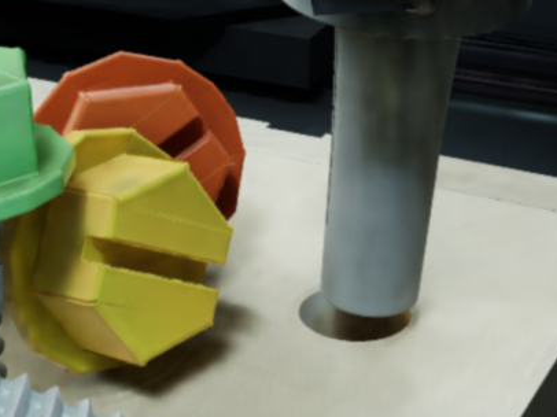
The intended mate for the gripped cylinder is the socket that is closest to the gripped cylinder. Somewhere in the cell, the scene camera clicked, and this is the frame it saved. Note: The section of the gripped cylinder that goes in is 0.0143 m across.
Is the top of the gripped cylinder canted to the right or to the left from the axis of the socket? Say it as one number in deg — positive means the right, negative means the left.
+3

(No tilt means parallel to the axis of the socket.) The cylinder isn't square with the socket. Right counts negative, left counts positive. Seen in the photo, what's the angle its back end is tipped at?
-3°
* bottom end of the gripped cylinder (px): x=368, y=293
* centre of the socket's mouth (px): x=354, y=312
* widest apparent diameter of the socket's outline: 112 px
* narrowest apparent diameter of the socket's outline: 56 px
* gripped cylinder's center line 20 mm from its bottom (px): x=382, y=168
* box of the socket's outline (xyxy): [299, 284, 410, 341]
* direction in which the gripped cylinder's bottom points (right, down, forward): [-0.01, 0.85, 0.52]
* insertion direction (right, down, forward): [0.04, 0.86, 0.51]
